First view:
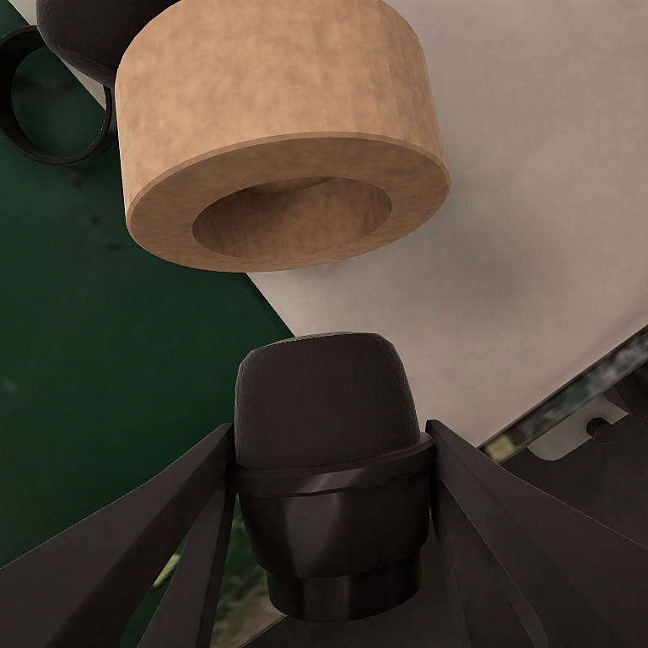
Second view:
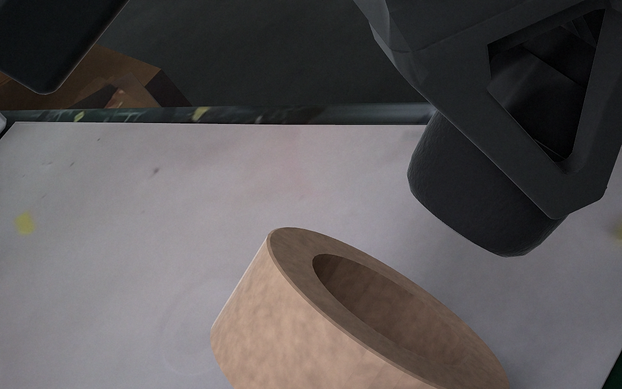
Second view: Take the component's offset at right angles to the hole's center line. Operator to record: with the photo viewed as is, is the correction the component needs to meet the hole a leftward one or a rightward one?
Leftward
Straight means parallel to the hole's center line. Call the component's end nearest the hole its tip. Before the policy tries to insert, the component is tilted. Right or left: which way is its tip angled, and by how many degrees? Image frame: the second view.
Left, 2 degrees
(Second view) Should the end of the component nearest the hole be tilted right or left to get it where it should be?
right
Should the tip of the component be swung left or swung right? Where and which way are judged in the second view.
It should be swung right.
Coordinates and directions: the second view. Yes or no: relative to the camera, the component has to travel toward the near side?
Yes
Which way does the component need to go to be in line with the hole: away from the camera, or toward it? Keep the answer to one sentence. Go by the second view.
It needs to go toward the camera.
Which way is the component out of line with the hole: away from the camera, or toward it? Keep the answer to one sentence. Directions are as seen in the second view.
It is out of line away from the camera.
